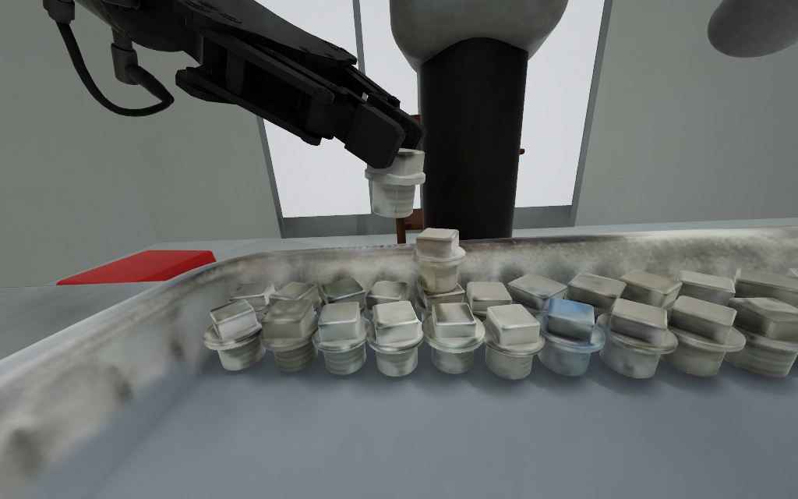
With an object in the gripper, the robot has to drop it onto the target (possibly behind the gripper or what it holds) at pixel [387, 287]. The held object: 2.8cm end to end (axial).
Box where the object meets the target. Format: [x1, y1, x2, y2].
[300, 100, 510, 310]
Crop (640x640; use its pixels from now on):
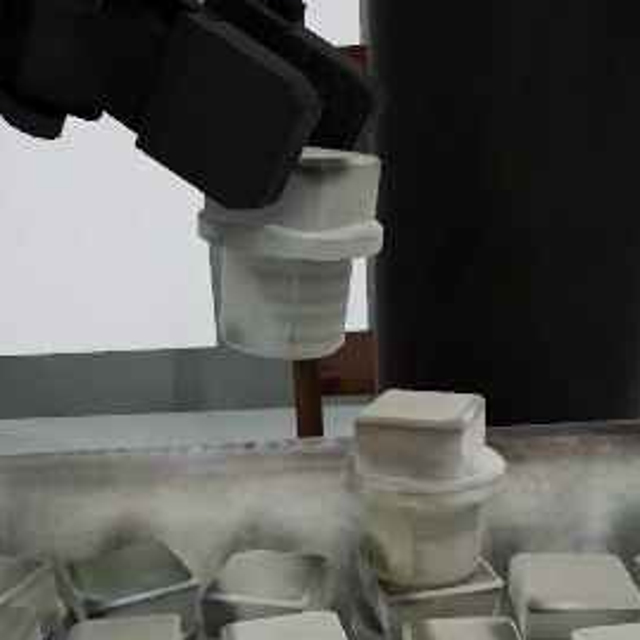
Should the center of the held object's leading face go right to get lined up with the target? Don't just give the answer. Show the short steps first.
Lower end at (281, 341), target at (268, 570)
Gap along the axis ≈ 40.4 mm
Pushed straight on, it lands at (295, 569)
Its miss has a component of 27.3 px right
Scale that way ≈ 5.76 px/mm
Offset = 27.3 / 5.76 = 4.7 mm
Answer: No
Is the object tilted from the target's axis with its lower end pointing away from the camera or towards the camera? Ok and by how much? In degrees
Away, 6°
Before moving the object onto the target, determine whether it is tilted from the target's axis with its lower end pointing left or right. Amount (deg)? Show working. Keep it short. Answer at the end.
Lower end at (281, 341)
20 mm back along its center line: (291, 211)
If it were straight, that would be at (273, 209)
The difference has a component of 17.7 px right
At about 6.75 px/mm, that's 17.7 / 6.75 = 2.6 mm
Its rear end leans asin(2.6 / 20) = 7° that way, so its lower end points left
Answer: Left, 7°
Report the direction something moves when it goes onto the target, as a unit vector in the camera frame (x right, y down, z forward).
[0.05, 0.94, 0.34]
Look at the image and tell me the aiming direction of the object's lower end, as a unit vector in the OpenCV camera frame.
[-0.08, 0.90, 0.42]
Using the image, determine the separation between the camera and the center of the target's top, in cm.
14.6 cm
